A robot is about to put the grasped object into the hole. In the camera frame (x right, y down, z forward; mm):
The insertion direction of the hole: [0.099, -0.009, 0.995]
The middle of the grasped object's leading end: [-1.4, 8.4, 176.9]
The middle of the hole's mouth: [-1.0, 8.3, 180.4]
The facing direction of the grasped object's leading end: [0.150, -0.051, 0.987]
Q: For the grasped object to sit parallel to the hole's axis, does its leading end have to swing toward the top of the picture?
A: no
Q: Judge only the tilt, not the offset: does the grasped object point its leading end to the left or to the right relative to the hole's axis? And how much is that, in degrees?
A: 3° right
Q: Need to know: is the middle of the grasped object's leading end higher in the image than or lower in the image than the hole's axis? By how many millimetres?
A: 0 mm
